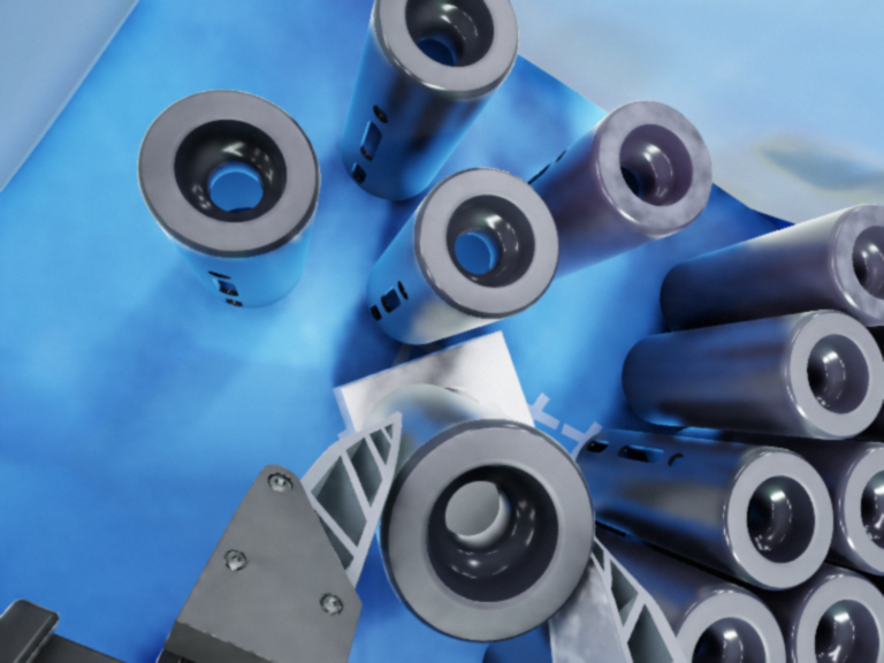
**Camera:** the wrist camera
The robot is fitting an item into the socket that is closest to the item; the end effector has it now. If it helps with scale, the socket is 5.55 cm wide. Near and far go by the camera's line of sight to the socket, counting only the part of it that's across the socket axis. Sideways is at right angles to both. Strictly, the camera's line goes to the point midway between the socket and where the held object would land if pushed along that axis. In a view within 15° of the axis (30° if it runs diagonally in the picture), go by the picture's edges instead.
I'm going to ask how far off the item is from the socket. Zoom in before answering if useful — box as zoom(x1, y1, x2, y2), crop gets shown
zoom(200, 210, 580, 590)
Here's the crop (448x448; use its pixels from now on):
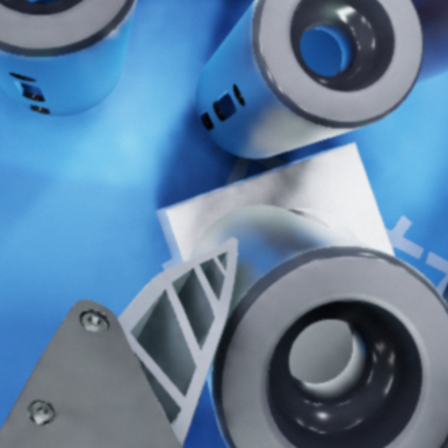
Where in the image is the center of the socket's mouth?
[302, 282]
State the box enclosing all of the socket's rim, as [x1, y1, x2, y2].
[230, 209, 370, 358]
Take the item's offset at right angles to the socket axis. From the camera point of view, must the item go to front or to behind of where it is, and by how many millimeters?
To behind, 19 mm
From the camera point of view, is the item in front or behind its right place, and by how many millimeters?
In front, 19 mm
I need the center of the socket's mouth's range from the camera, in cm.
26.0 cm
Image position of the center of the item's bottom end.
[259, 277]
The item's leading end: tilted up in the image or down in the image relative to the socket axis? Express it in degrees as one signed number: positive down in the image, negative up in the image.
-6
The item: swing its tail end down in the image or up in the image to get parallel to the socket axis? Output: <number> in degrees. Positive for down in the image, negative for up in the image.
-6
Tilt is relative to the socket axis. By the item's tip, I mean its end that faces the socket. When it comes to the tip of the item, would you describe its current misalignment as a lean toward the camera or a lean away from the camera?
Away
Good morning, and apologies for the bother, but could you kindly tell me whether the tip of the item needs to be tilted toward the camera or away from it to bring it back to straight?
Toward
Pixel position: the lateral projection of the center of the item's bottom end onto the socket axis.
[309, 284]
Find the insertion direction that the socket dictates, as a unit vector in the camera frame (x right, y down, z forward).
[-0.27, 0.10, 0.96]
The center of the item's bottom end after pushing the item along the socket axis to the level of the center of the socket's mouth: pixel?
[254, 275]
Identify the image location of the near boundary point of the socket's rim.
[234, 258]
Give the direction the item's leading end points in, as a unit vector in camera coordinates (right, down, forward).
[-0.19, 0.01, 0.98]
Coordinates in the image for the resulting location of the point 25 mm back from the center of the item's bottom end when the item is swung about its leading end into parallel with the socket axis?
[277, 284]
